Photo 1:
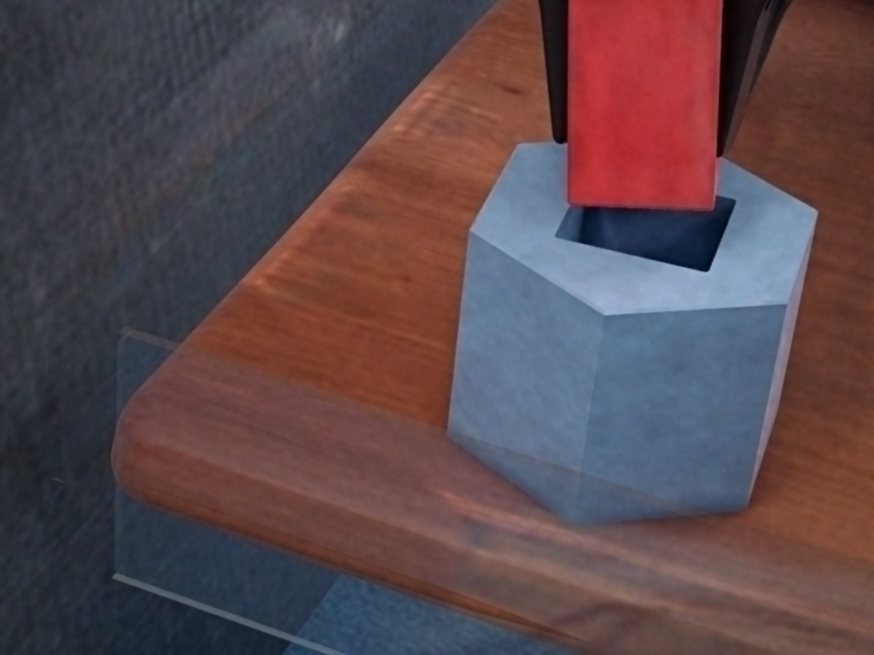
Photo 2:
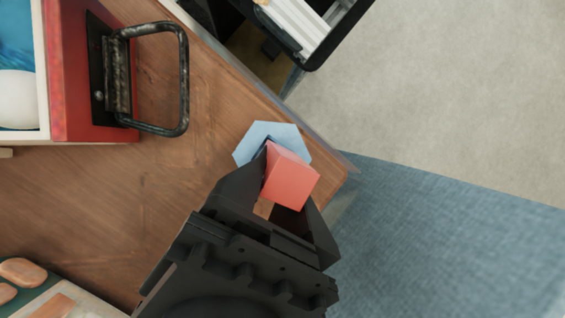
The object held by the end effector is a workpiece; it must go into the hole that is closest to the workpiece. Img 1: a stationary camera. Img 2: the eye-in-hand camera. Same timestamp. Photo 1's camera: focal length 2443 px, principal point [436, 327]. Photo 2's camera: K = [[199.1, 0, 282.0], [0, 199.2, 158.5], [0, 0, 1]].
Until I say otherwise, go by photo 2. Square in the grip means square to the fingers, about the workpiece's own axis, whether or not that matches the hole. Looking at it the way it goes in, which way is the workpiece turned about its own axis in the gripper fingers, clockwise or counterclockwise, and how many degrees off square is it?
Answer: 7.6° counterclockwise
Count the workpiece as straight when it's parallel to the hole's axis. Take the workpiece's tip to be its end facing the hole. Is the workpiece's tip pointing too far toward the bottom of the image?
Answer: No
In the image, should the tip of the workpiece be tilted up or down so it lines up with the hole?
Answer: down
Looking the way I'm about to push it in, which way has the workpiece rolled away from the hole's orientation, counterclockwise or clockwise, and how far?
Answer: Counterclockwise, 7.9°.
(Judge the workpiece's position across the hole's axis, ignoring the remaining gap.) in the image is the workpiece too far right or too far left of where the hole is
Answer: too far right
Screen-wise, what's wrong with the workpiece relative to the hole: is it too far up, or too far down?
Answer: It's too far down on the screen.
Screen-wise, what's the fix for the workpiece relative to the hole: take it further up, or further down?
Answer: Take it further up on the screen.
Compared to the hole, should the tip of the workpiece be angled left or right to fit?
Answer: Right.
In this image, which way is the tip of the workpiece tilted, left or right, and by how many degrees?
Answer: Left, 2.7 degrees
